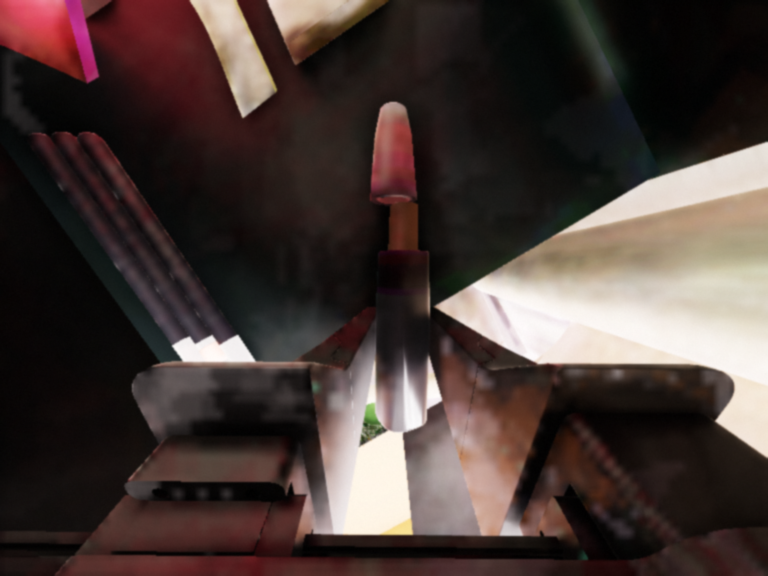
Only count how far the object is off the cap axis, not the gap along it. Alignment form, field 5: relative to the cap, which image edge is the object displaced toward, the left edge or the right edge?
Right edge
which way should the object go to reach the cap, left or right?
left
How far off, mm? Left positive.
-4 mm
